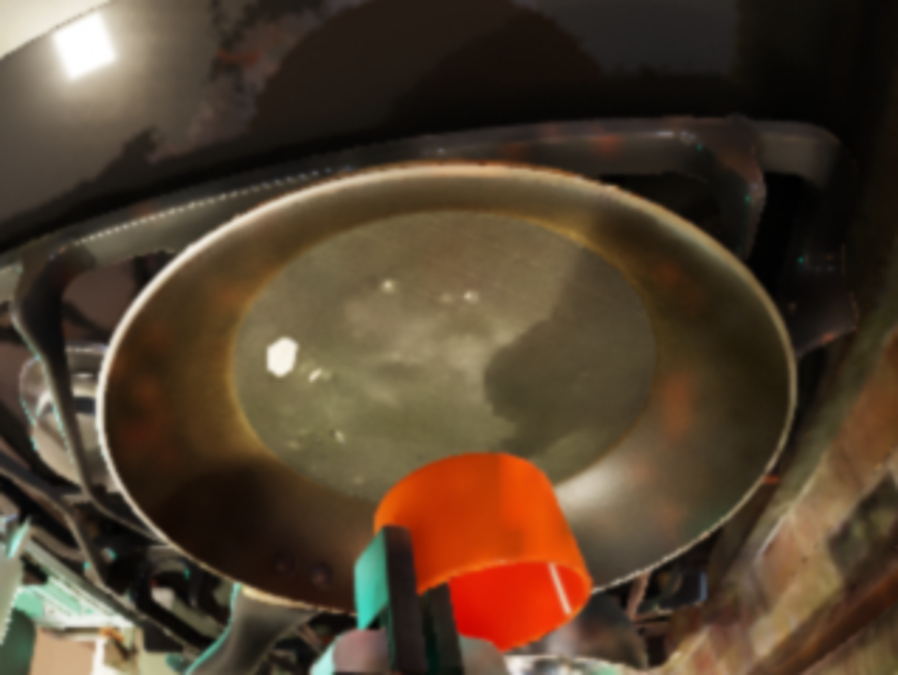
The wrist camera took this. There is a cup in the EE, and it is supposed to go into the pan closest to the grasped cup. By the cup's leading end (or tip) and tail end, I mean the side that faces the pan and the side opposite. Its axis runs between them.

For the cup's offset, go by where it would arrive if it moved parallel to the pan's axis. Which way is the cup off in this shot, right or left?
It's off to the right.
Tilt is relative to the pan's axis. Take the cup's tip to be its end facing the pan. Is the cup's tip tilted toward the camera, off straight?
No.
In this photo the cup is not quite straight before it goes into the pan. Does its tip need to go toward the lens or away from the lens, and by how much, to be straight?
Toward the lens, 5.4°
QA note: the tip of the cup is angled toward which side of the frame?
Left
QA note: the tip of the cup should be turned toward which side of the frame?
Right
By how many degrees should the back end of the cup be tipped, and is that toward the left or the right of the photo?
7.8°, toward the left.
